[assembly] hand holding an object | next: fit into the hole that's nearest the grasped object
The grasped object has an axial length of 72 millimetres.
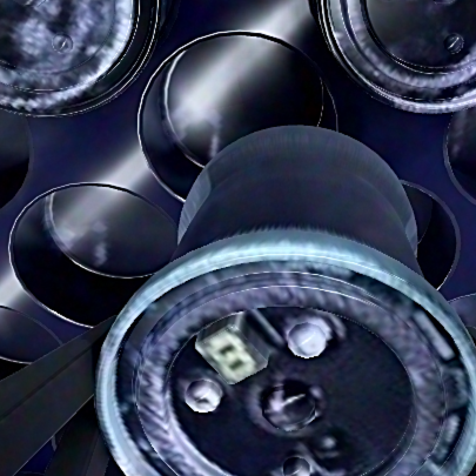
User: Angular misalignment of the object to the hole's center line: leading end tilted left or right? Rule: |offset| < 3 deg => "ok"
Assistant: right
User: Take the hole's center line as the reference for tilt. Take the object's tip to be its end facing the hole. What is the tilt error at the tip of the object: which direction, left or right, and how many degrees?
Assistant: Right, 5.0°
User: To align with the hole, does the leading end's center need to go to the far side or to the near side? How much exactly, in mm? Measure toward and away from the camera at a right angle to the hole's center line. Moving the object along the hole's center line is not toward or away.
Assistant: 15.8 mm to the near side
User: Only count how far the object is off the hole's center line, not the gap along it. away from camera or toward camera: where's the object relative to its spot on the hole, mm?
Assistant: away from camera, 15.8 mm
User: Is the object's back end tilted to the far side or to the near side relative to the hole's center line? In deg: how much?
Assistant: 4.7 deg to the near side
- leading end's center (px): (297, 231)
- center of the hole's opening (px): (239, 133)
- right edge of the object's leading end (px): (410, 234)
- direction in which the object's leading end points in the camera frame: [0.05, -0.36, 0.93]
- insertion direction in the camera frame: [-0.03, -0.44, 0.90]
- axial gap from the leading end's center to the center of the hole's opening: 43.5 mm
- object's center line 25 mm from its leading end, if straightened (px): (302, 282)
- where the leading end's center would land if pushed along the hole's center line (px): (290, 170)
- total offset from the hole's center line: 24.8 mm
